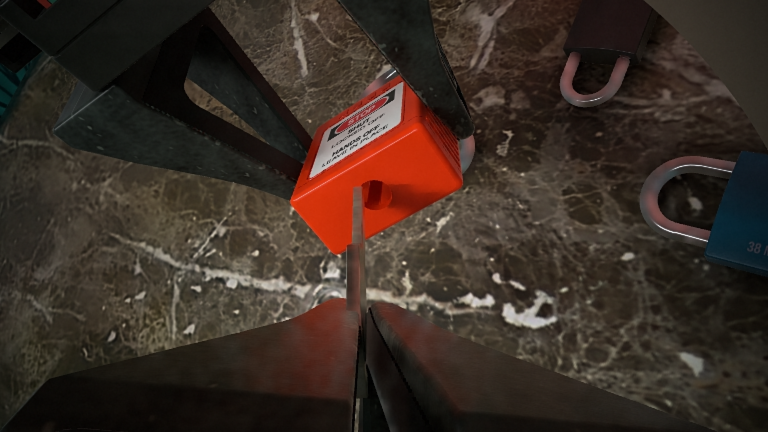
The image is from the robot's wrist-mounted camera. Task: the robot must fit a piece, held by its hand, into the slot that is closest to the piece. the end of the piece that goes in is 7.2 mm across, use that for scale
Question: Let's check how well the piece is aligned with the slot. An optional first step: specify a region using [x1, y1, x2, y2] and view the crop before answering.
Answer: [280, 120, 430, 270]
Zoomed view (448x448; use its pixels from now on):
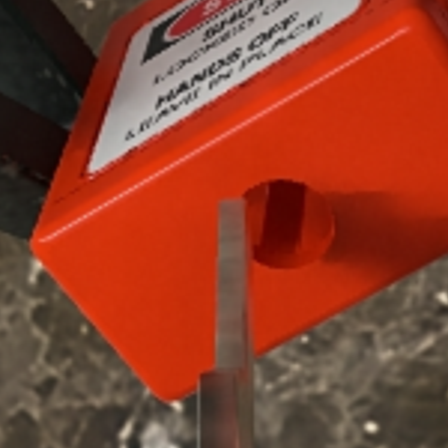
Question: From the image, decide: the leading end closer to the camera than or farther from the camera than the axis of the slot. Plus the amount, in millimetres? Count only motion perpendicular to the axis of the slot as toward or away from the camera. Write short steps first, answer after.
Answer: Leading end at (236,221), slot at (283,224)
Gap along the axis ≈ 3.5 mm
Pushed straight in, it lands at (240,200)
Its miss has a component of 17.7 px closer to the camera
Scale that way ≈ 10.8 px/mm
Offset = 17.7 / 10.8 = 1.6 mm
Answer: 1.6 mm closer
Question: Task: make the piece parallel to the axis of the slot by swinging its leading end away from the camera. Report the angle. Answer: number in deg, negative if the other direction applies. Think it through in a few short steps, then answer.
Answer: Leading end at (236,221)
20 mm back along its center line: (235,362)
If it were straight, that would be at (211,363)
The difference has a component of 4.4 px closer to the camera
At about 11.94 px/mm, that's 4.4 / 11.94 = 0.4 mm
Its back end leans asin(0.4 / 20) = 1° that way, so its leading end points farther from the camera
Answer: -1
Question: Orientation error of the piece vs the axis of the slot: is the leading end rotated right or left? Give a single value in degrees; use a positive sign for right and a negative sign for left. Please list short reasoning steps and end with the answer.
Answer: Leading end at (236,221)
20 mm back along its center line: (235,362)
If it were straight, that would be at (211,363)
The difference has a component of 23.0 px right
At about 14.46 px/mm, that's 23.0 / 14.46 = 1.6 mm
Its back end leans asin(1.6 / 20) = 5° that way, so its leading end points left
Answer: -5
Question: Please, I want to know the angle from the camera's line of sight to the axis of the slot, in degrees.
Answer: 30
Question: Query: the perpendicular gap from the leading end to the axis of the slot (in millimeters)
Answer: 4.0
